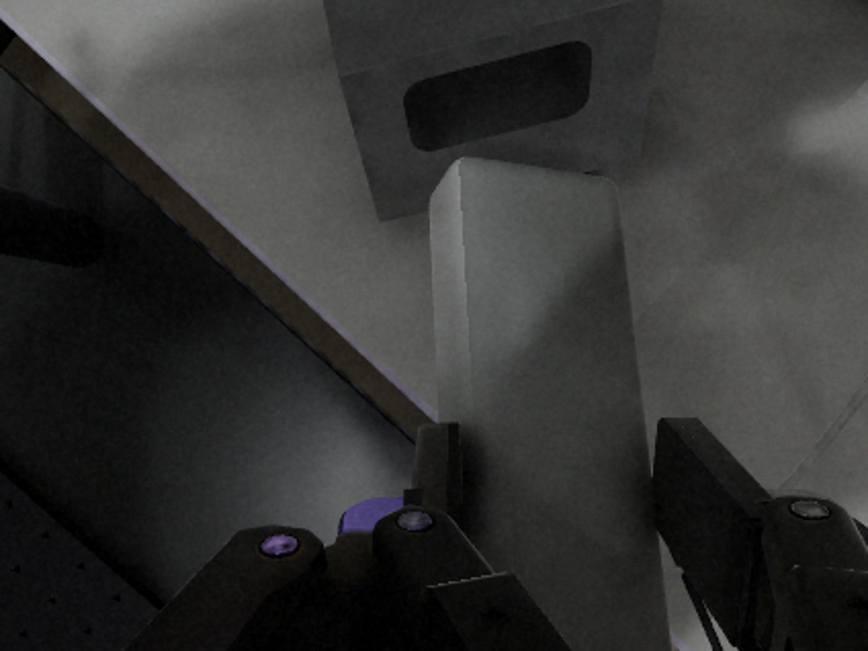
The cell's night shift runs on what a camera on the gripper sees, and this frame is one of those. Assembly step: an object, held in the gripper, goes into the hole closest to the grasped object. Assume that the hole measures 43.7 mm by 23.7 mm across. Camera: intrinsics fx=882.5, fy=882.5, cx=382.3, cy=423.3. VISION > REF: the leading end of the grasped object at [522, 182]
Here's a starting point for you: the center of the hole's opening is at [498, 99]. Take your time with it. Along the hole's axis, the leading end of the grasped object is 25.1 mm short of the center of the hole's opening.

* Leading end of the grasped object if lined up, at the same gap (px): [523, 183]

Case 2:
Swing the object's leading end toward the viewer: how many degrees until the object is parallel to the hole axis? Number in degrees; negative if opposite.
-5.4

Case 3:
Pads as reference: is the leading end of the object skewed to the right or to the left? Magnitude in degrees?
0.2 degrees left

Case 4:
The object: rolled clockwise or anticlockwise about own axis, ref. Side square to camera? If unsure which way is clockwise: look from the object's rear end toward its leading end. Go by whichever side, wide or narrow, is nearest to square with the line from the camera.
Clockwise
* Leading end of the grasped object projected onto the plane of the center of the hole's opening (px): [497, 98]
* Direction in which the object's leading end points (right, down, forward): [-0.03, -0.96, 0.28]

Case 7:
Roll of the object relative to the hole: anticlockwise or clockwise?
Clockwise

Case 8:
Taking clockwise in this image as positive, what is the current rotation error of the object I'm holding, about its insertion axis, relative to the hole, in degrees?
+25.3°

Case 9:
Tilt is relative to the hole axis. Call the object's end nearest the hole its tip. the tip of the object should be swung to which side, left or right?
left

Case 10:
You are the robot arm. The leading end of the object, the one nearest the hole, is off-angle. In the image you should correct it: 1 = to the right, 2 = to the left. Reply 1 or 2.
2
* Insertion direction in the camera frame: [-0.17, -0.89, 0.42]

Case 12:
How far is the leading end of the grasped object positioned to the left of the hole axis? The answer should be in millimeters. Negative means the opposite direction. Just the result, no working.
0

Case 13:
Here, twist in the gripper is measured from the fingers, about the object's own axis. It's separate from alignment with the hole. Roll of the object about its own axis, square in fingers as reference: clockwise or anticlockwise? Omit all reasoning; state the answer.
Clockwise

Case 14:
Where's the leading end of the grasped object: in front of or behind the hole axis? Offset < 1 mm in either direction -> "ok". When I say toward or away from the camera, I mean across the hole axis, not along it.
ok
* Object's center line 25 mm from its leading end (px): [530, 285]
